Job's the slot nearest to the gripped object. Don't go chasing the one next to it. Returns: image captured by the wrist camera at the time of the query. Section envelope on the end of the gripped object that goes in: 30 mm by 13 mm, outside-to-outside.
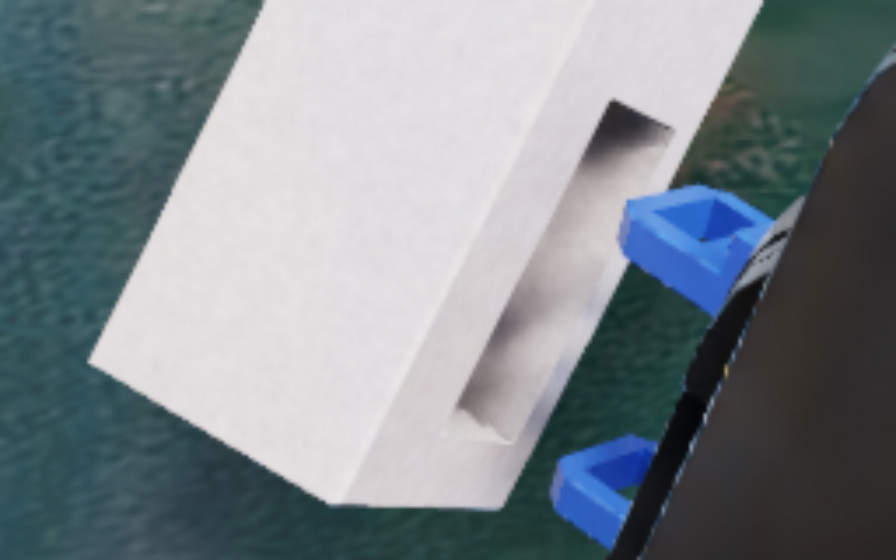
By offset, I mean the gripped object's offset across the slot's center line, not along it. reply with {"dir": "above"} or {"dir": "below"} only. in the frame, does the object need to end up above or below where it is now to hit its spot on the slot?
{"dir": "above"}

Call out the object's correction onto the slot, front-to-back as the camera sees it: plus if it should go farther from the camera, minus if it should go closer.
-1 mm

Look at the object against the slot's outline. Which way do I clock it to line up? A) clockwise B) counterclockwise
A

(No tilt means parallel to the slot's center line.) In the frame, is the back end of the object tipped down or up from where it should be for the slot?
down

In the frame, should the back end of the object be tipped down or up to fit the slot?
up

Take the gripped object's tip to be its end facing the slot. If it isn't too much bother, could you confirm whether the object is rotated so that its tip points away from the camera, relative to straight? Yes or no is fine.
Yes

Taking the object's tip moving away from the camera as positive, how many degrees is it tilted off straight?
11°
